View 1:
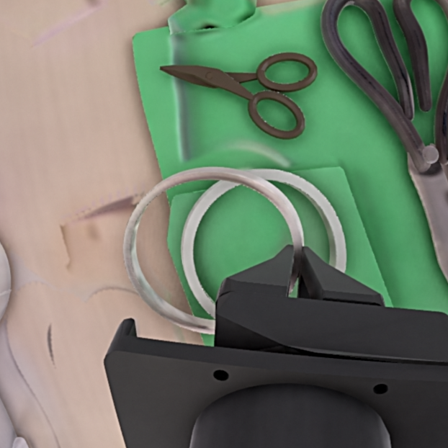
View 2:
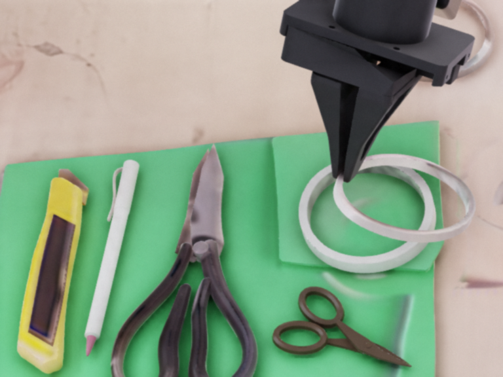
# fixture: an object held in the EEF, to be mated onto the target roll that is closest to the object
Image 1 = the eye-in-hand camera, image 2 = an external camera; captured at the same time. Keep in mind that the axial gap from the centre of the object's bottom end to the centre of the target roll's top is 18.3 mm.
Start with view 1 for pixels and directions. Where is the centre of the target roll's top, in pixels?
(266, 253)
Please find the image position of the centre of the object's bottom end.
(212, 249)
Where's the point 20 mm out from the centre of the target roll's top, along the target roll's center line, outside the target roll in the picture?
(269, 257)
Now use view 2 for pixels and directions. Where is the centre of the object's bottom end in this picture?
(402, 202)
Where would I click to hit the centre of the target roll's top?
(364, 208)
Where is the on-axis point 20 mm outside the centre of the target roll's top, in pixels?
(362, 187)
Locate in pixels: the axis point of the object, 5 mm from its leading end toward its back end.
(404, 195)
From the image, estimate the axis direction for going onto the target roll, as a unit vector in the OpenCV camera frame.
[0.12, 0.64, 0.76]
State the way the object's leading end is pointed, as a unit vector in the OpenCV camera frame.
[-0.15, 0.80, 0.58]
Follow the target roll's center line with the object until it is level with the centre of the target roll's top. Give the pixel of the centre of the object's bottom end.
(404, 221)
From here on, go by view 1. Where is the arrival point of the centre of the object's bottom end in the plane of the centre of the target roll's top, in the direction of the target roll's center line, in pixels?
(214, 246)
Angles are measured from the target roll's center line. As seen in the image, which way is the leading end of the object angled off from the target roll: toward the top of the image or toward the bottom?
top
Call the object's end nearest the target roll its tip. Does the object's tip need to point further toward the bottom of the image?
Yes
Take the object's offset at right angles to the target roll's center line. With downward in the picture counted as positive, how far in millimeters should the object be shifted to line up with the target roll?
+4.2 mm
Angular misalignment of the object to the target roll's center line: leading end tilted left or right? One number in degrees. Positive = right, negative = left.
10
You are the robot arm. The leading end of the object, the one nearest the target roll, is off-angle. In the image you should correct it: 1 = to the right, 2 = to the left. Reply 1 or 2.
2
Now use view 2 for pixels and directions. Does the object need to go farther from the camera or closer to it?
Farther from the camera, by 13.0 mm.
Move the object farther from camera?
Yes
